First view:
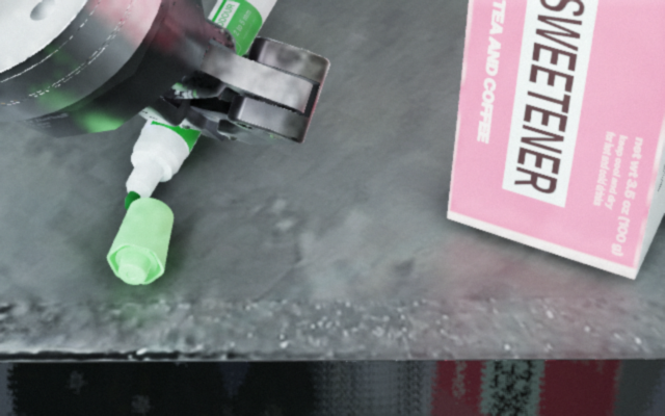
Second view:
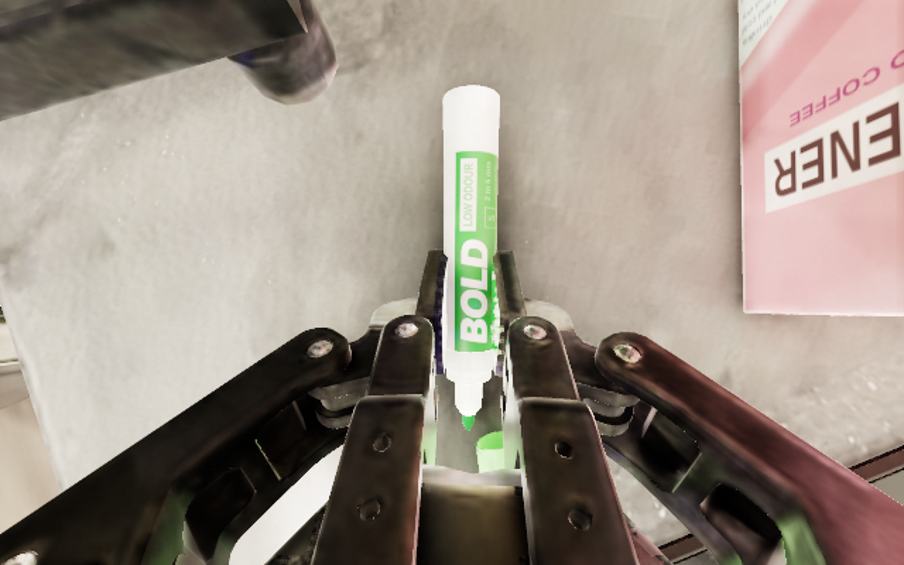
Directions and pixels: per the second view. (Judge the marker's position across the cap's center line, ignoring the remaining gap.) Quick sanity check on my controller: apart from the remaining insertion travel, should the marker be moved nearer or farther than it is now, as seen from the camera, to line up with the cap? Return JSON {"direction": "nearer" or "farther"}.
{"direction": "nearer"}

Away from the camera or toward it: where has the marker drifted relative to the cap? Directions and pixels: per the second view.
Away from it

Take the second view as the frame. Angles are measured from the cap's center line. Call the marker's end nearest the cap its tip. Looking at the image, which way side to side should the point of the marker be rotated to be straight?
Right

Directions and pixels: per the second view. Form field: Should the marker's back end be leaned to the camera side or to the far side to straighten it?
The back end should be leaned 9° to the far side.

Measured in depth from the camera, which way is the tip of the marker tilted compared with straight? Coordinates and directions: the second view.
Away from the camera

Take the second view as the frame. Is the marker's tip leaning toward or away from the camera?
It's leaning away from the camera.

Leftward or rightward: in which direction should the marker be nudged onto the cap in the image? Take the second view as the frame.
Rightward

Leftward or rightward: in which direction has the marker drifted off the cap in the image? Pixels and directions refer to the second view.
Leftward
